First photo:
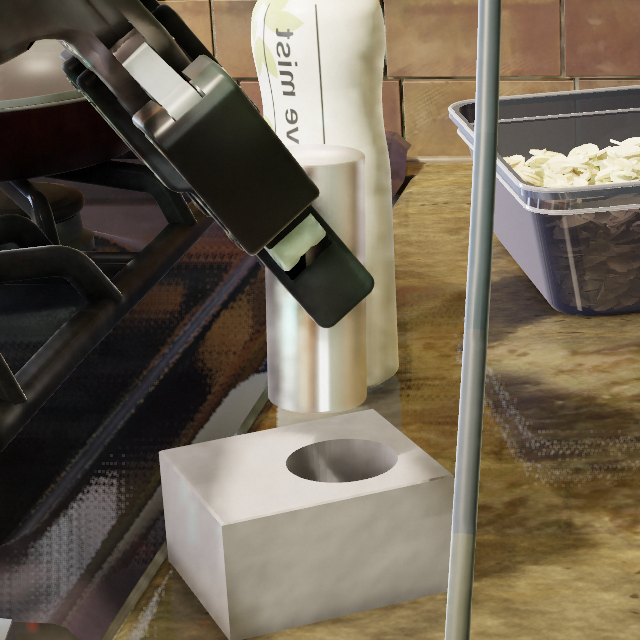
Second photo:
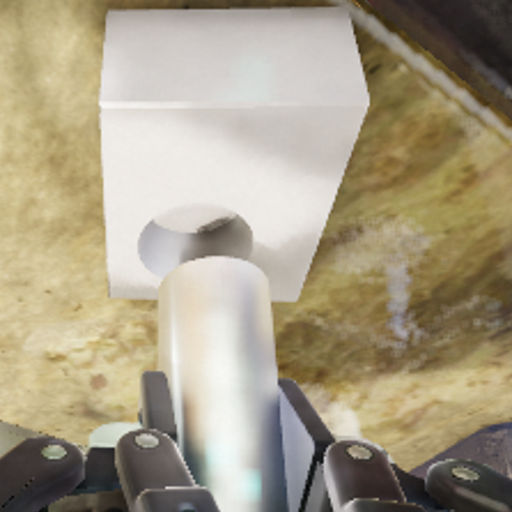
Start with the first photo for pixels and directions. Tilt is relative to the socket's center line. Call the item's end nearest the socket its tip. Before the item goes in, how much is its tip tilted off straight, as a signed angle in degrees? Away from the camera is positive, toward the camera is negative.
-2°
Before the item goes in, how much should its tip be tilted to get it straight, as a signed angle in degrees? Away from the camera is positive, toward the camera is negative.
+2°
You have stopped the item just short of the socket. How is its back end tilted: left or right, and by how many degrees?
Right, 3°
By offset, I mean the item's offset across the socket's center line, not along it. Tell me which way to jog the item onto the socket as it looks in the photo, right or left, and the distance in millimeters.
Right, 6.6 millimeters
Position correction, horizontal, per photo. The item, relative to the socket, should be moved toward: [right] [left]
Right
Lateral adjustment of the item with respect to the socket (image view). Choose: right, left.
Right
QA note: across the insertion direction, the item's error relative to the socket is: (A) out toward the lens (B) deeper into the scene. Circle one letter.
B
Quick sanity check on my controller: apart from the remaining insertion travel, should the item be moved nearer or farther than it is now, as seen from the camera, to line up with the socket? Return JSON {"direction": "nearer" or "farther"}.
{"direction": "nearer"}
